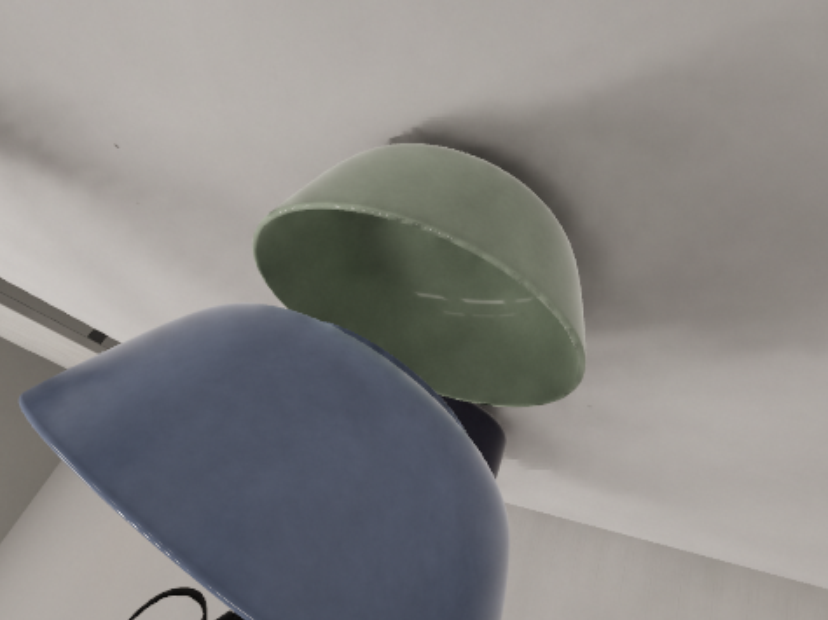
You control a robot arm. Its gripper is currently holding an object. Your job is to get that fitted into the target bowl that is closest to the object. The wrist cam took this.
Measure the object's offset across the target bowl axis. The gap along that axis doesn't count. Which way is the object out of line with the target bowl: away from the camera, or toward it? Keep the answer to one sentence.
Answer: It is out of line toward the camera.
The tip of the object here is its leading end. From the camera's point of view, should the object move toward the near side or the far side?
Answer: Toward the far side.
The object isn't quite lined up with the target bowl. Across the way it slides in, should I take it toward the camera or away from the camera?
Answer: away
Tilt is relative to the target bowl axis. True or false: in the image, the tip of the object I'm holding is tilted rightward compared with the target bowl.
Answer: True
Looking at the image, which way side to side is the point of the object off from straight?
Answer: Right
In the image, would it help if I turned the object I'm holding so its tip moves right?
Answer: No
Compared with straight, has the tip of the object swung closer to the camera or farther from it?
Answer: farther
